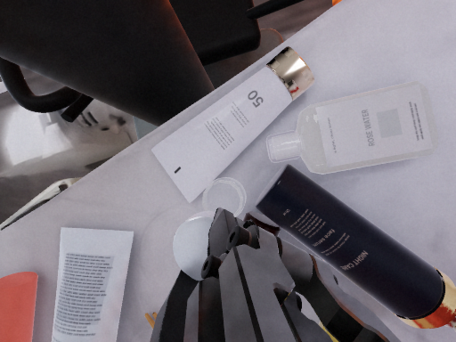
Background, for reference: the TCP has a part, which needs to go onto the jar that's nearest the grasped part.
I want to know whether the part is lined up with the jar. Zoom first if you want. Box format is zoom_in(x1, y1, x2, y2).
zoom_in(130, 120, 290, 280)
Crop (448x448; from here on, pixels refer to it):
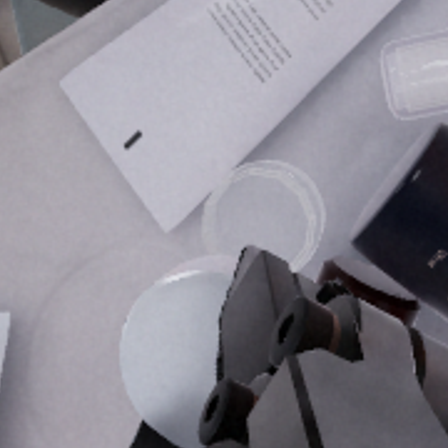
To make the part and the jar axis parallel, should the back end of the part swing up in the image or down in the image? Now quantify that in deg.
Up, 2.4°
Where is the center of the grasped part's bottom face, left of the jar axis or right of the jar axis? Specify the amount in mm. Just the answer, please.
0 mm
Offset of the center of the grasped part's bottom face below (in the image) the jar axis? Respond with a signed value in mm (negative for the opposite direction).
18
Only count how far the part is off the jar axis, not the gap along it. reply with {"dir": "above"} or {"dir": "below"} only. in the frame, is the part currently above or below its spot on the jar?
{"dir": "below"}
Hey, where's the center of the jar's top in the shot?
(256, 226)
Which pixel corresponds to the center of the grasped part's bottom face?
(223, 339)
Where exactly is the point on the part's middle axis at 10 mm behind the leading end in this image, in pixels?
(208, 359)
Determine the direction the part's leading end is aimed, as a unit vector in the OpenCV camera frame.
[0.18, -0.04, 0.98]
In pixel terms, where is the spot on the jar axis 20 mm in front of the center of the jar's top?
(241, 239)
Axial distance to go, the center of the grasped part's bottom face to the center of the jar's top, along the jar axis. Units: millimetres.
Can't tell exactly from nearly end-on: probably 30 to 46 mm. A look from the side would settle it.
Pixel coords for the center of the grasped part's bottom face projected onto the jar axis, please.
(224, 253)
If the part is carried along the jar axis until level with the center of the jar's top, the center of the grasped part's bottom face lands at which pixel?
(255, 292)
